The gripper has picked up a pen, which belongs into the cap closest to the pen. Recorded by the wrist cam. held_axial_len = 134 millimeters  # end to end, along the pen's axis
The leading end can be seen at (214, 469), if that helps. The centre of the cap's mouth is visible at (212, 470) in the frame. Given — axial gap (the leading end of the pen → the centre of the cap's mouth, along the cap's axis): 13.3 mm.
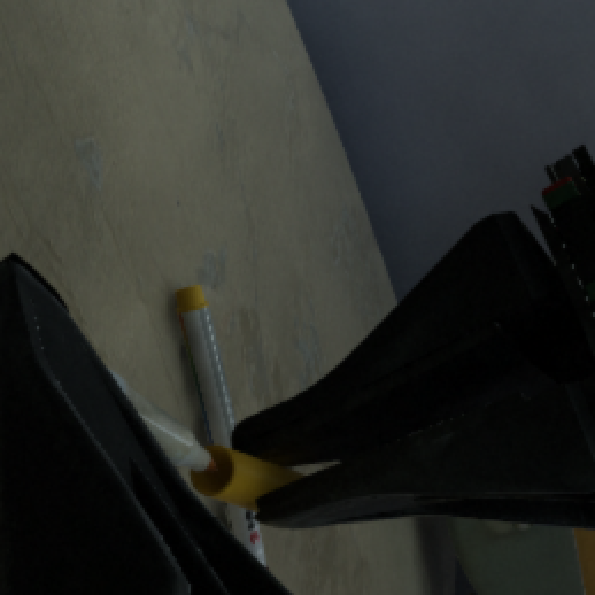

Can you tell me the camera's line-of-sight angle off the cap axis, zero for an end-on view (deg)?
30°

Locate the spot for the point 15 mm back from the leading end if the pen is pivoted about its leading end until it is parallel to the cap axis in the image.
(174, 455)

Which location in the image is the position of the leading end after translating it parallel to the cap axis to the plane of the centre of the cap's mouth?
(245, 479)

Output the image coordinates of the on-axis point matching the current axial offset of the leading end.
(179, 459)

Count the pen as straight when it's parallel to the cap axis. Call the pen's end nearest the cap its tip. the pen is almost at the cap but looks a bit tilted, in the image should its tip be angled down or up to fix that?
its tip should be angled up.

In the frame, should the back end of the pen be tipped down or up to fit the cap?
down

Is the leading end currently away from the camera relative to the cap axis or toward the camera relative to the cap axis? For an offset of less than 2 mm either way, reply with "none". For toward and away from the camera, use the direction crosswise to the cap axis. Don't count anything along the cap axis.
Toward

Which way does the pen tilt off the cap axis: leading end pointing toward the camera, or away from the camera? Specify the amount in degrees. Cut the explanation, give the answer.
Toward, 8°
